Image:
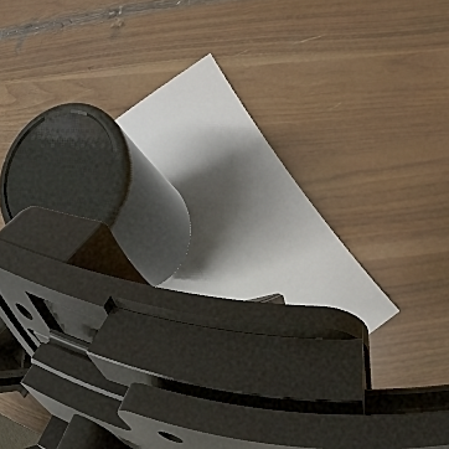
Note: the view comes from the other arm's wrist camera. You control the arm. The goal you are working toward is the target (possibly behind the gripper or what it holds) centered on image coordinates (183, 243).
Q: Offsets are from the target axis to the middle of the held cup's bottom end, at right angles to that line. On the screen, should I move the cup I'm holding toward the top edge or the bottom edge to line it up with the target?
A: bottom
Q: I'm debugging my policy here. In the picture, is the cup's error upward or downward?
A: Upward
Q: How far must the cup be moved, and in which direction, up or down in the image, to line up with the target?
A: 3 mm down
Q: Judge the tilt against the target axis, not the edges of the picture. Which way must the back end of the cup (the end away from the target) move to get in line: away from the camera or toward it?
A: Away from the camera
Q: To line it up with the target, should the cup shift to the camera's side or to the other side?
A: the camera's side
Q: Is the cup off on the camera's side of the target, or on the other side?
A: the other side
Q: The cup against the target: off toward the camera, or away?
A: away
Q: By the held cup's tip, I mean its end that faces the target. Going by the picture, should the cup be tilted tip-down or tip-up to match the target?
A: tip-up
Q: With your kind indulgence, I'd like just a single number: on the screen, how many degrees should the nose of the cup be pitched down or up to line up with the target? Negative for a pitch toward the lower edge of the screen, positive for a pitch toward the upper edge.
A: +9.5°
